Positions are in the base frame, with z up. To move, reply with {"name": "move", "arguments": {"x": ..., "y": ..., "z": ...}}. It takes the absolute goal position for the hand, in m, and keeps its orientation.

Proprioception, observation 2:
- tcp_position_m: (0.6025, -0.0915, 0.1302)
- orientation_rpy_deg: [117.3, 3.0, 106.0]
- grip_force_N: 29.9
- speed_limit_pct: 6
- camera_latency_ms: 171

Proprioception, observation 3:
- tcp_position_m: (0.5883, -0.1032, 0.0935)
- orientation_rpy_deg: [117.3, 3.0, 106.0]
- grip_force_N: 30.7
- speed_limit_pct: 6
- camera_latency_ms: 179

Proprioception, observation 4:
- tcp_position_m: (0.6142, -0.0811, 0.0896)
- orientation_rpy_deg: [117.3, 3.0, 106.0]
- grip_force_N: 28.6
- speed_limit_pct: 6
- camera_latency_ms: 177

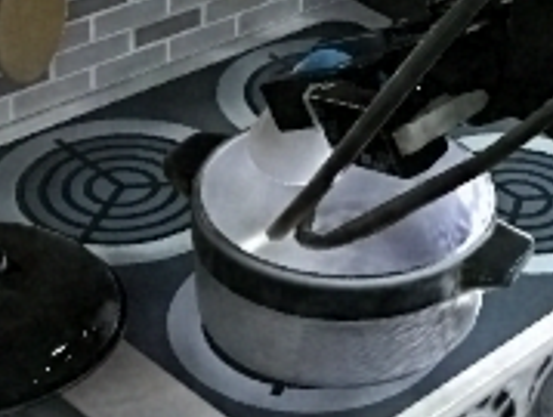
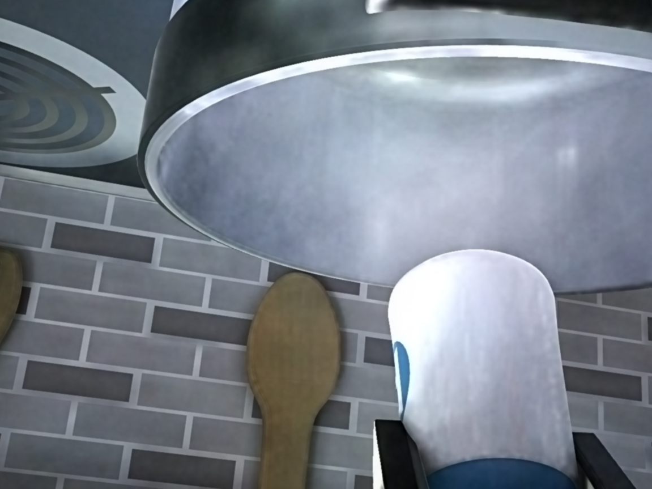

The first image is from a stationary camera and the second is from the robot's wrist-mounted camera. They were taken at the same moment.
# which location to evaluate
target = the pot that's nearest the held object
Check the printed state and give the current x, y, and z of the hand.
(0.6142, -0.0811, 0.0896)

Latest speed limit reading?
6%

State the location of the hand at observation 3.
(0.5883, -0.1032, 0.0935)
